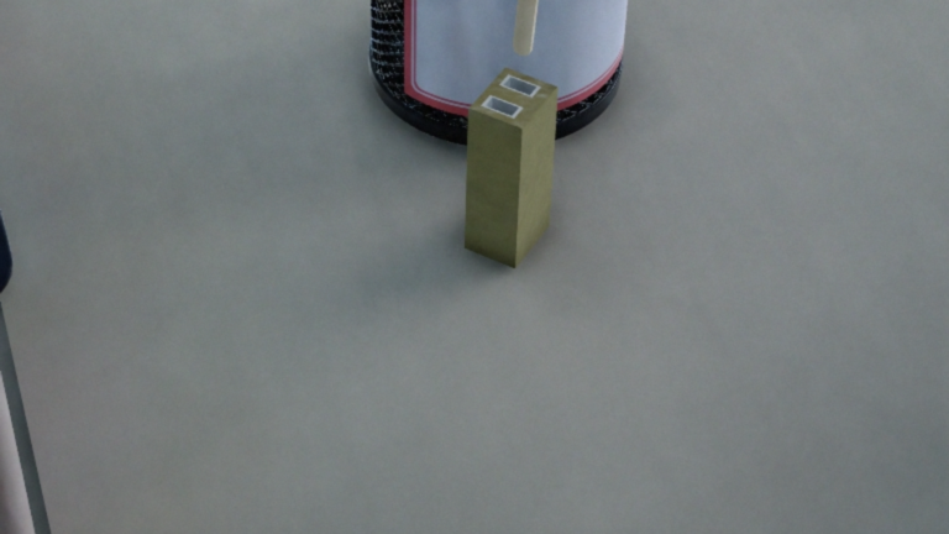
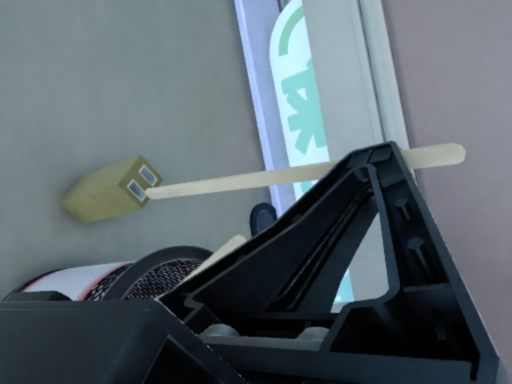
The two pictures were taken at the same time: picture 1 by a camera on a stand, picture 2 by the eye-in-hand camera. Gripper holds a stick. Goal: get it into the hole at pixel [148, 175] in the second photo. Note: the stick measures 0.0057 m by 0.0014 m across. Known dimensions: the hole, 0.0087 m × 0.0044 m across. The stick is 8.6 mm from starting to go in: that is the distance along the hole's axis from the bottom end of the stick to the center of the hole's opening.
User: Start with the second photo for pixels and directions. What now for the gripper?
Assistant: Tilt the stick's back end 3.9 degrees up in the image and 6.4 degrees away from the camera, pivoting on its leading end. Shift the stick 9 mm up in the image and 11 mm away from the camera. Then slide it straight in.
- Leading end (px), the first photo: [521, 54]
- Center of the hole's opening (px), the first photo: [502, 106]
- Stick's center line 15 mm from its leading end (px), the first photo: [526, 9]
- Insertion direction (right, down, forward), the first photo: [-0.02, 0.72, 0.70]
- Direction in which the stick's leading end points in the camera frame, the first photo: [-0.09, 0.79, 0.61]
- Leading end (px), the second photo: [147, 194]
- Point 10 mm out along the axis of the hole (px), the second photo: [161, 171]
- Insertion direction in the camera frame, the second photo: [-0.78, 0.17, 0.61]
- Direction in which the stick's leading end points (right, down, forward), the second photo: [-0.72, 0.08, 0.68]
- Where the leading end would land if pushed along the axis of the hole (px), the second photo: [136, 197]
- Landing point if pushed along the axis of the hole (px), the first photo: [520, 78]
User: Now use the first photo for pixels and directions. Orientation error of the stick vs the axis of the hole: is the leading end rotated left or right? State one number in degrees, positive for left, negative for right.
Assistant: 3.4
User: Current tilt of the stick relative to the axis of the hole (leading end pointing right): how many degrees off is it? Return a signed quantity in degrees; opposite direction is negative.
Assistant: -3.4
